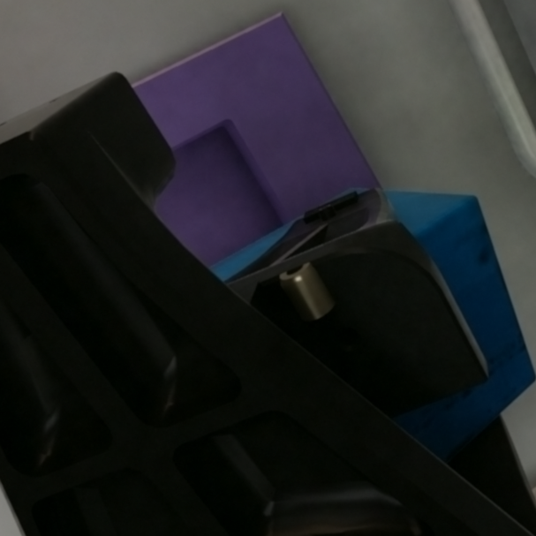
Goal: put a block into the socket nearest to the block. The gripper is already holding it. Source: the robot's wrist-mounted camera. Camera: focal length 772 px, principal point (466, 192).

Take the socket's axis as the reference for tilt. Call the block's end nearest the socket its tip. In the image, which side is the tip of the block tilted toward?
Left

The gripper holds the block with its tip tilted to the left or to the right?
The tip is tilted to the left.

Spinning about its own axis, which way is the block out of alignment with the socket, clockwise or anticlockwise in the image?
It's out clockwise.

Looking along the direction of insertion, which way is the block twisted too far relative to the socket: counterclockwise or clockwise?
clockwise

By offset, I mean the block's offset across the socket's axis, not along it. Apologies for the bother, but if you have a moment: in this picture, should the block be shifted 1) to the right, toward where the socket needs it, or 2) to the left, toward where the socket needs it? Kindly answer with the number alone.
2

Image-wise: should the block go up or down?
Up
